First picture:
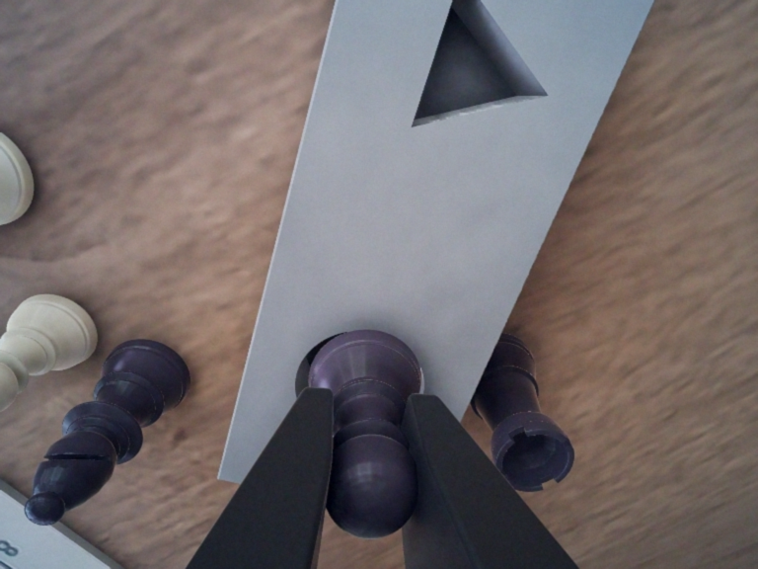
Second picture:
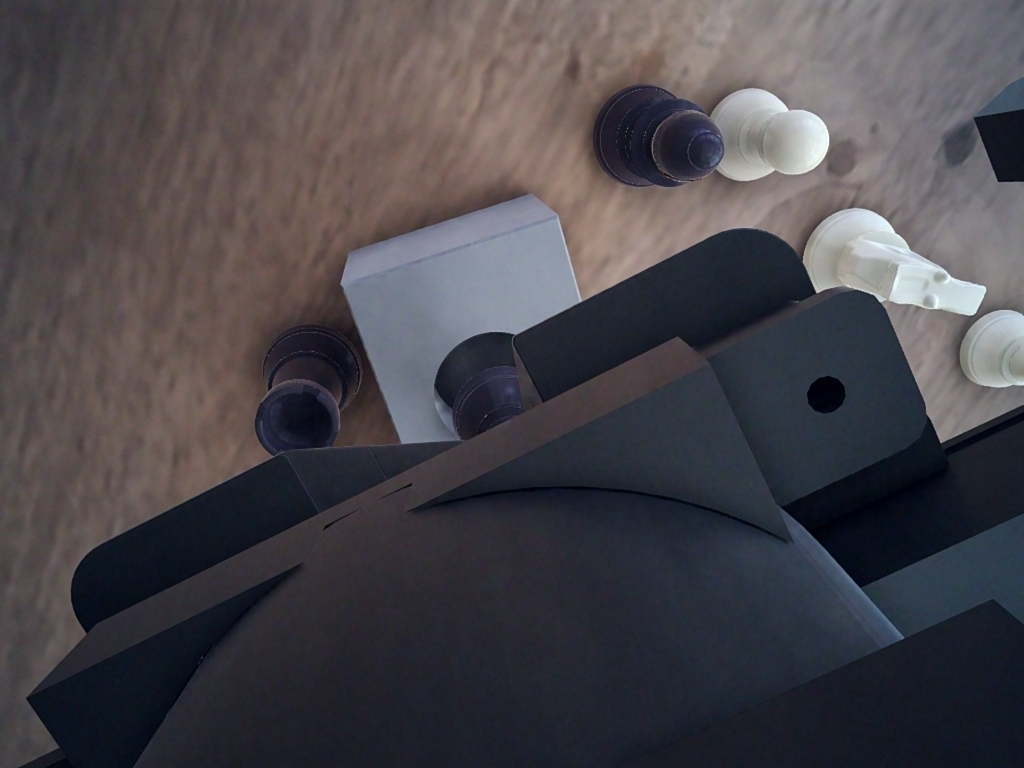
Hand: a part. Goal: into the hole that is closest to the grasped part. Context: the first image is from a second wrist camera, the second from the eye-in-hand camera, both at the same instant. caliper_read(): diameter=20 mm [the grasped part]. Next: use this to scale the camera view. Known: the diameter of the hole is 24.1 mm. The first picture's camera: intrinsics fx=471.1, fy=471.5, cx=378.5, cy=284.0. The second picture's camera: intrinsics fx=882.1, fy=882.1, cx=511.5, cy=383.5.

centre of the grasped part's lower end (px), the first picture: (365, 380)
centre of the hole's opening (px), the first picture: (359, 388)
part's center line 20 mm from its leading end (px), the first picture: (369, 454)
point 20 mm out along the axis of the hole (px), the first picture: (358, 466)
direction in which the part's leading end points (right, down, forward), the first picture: [-0.05, -0.32, 0.94]
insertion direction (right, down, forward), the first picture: [-0.03, -0.37, 0.93]
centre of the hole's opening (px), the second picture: (494, 390)
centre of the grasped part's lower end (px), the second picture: (503, 413)
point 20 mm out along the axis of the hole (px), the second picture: (506, 427)
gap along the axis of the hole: 3.1 mm
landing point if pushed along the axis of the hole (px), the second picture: (501, 407)
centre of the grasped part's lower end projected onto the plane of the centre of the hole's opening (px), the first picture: (365, 370)
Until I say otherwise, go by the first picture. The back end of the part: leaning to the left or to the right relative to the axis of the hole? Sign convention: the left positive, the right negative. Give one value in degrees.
-1.4
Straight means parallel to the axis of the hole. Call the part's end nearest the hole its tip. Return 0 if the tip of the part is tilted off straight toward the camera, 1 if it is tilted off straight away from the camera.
1
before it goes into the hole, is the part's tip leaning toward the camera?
no
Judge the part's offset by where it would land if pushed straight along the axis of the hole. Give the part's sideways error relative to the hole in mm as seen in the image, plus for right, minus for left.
+1.0 mm
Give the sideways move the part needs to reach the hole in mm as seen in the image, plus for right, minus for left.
-1.0 mm
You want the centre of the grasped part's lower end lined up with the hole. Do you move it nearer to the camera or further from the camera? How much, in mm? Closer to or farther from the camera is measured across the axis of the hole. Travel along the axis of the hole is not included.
3.8 mm further
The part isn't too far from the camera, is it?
No, it isn't.
